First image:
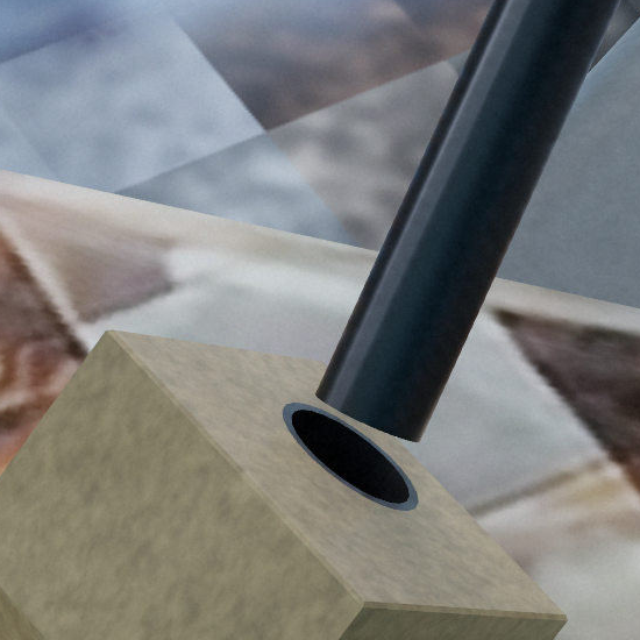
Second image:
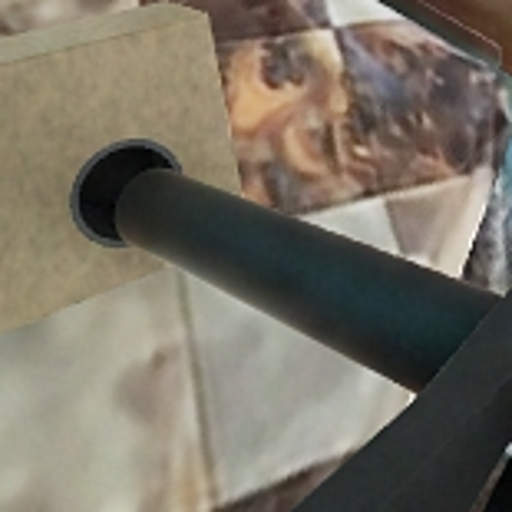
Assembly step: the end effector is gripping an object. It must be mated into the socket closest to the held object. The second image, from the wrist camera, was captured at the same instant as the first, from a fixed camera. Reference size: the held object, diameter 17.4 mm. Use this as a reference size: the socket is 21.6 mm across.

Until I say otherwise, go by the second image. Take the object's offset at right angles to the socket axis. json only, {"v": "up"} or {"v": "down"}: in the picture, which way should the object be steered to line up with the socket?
{"v": "up"}

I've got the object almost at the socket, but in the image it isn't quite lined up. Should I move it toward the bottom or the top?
top

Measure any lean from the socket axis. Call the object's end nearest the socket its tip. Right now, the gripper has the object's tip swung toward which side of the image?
Left

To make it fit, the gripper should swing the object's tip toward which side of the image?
Right

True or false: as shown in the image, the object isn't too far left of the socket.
True

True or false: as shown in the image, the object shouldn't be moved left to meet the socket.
False
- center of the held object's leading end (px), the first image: [367, 417]
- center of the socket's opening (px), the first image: [350, 456]
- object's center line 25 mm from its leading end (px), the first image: [435, 268]
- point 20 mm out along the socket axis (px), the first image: [426, 354]
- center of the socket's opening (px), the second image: [129, 193]
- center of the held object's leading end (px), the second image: [151, 206]
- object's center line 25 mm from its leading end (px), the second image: [213, 234]
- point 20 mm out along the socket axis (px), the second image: [149, 219]
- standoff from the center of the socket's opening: 5.2 mm
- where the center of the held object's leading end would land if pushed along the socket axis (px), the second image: [146, 200]
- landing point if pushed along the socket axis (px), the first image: [348, 443]
